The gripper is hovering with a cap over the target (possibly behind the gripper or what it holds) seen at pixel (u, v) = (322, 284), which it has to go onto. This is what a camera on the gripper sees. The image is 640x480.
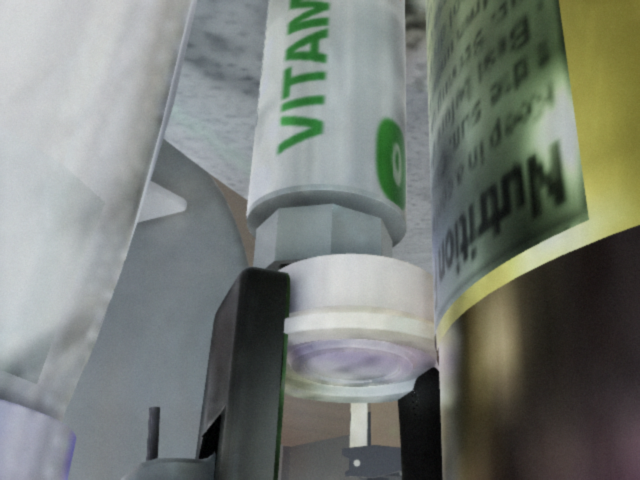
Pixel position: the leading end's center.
(352, 293)
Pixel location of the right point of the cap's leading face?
(441, 295)
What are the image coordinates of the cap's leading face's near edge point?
(355, 250)
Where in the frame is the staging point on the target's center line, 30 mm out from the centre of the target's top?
(313, 470)
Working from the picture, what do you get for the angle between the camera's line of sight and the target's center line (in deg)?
68
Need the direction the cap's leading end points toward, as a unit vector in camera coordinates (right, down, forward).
[0.02, -0.87, 0.50]
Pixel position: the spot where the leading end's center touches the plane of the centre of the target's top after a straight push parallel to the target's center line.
(352, 277)
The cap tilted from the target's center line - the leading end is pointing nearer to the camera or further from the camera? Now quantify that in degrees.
5 deg further
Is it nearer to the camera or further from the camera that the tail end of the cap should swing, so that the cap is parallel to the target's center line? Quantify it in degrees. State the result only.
5 deg further
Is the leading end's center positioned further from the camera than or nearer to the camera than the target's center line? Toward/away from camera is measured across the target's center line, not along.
Nearer
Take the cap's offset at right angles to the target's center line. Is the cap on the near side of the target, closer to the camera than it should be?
Yes
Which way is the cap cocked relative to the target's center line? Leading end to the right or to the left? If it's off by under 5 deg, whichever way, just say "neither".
neither
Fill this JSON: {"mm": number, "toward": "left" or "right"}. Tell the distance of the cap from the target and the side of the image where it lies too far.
{"mm": 5, "toward": "right"}
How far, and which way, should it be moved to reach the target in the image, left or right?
5 mm left
